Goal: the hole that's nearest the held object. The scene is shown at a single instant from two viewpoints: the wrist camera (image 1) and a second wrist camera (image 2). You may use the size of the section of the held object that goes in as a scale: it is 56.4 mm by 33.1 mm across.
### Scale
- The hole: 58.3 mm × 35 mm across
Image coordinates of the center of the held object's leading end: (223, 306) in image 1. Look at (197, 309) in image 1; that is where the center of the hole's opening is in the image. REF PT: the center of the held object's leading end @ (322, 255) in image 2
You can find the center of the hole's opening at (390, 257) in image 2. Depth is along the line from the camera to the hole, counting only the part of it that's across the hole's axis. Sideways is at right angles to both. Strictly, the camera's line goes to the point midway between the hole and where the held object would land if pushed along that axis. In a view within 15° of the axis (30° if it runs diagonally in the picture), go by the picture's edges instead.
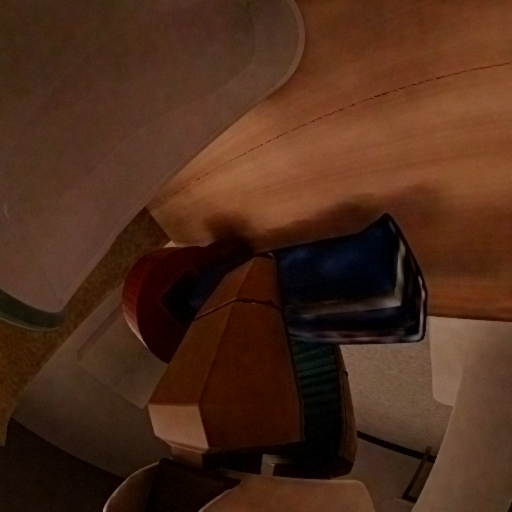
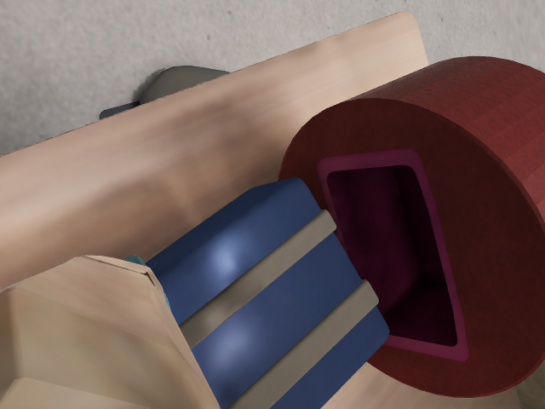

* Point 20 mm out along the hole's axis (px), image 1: (210, 315)
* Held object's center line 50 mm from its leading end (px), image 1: (266, 302)
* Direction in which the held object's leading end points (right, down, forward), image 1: [-0.63, 0.21, 0.75]
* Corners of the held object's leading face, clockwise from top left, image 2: (253, 185), (307, 172), (399, 333), (335, 321)
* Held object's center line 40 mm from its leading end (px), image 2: (224, 339)
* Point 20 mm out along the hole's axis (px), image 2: (351, 287)
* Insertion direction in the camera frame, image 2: [0.70, -0.37, 0.61]
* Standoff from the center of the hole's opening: 14.7 mm
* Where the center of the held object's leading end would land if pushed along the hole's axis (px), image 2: (352, 236)
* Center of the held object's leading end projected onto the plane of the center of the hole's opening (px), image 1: (213, 303)

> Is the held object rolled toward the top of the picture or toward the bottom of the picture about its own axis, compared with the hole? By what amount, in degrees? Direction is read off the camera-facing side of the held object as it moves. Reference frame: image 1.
Down, 8.6°

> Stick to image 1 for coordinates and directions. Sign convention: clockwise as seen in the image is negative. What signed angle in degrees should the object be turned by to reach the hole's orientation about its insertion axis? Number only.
-8.6

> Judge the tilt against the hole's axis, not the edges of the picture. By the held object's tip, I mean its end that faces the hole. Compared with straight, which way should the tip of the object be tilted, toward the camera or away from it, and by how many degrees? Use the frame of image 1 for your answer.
Toward the camera, 6.3°

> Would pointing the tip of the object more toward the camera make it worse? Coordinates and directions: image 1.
No

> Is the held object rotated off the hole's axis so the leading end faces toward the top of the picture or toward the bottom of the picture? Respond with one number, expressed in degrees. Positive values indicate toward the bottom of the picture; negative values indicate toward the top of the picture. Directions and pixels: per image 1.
+11.6

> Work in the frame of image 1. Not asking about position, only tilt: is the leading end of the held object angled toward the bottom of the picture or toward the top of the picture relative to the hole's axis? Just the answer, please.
Down

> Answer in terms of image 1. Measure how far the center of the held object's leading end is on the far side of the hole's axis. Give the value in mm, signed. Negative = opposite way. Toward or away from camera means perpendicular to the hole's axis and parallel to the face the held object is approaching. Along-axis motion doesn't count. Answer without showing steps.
+11.7
